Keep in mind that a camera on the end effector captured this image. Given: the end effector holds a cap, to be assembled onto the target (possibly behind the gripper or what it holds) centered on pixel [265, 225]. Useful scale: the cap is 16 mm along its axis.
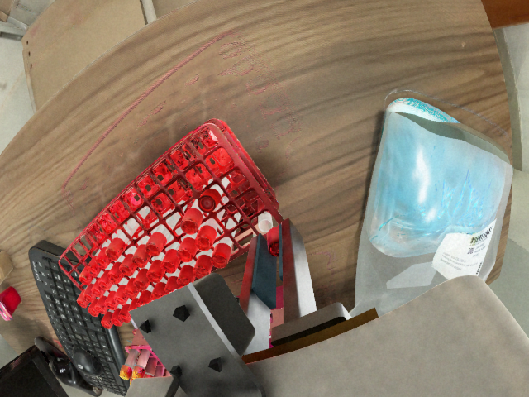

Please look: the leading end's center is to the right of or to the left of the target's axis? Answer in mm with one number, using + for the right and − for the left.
7.4
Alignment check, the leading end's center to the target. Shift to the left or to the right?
left
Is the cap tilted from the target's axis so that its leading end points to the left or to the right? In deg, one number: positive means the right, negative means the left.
2
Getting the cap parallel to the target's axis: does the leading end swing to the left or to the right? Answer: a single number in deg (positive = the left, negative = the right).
2
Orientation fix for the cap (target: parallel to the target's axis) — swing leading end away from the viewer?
yes
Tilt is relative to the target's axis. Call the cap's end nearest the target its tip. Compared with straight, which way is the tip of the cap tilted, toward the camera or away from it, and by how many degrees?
Toward the camera, 11°
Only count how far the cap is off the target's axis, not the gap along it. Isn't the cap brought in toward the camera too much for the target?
No
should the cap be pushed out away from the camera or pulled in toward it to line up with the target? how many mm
pulled in toward the camera, 1.9 mm
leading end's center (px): (276, 234)
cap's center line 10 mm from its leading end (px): (277, 243)
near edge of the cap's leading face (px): (275, 226)
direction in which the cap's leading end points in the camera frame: [-0.03, -0.51, 0.86]
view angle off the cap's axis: 39°
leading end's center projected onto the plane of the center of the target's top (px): (275, 226)
